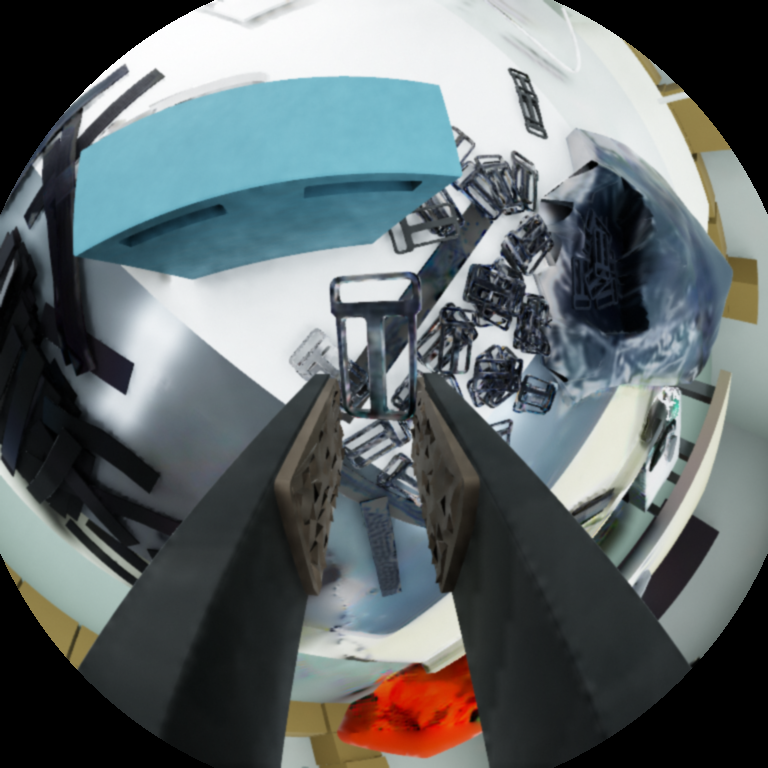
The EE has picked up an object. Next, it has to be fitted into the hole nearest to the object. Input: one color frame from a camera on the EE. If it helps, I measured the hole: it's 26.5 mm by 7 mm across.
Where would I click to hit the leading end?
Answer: (373, 273)

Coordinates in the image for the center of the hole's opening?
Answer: (363, 187)

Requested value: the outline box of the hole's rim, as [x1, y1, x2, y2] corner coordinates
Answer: [303, 181, 423, 198]

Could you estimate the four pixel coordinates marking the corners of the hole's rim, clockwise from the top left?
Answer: (304, 186), (423, 181), (412, 191), (303, 198)

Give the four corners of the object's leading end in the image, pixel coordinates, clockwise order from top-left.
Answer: (329, 277), (418, 270), (419, 271), (333, 277)

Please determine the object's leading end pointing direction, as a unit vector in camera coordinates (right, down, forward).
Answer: [-0.04, -0.95, -0.29]

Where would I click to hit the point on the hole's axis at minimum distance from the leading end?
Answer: (376, 272)

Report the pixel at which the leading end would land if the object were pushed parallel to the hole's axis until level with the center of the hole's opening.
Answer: (360, 192)

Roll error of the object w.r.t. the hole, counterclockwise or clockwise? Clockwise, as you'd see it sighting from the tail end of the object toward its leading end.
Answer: counterclockwise

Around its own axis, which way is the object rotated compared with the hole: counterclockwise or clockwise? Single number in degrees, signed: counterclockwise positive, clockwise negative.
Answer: 31.1

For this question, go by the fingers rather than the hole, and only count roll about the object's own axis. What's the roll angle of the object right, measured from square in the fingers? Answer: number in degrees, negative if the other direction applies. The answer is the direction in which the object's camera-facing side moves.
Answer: -16.4

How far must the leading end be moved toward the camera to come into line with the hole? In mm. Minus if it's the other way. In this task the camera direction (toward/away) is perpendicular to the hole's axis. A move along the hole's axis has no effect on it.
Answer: 3.2

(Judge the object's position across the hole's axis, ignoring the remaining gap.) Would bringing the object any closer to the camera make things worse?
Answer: No

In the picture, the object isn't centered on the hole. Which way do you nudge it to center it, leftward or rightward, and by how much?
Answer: Rightward, 0.8 mm

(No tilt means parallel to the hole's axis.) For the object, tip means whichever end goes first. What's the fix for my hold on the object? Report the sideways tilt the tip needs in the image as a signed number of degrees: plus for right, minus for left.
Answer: -5.6°

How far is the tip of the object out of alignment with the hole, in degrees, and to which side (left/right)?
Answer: 5.6 degrees, right
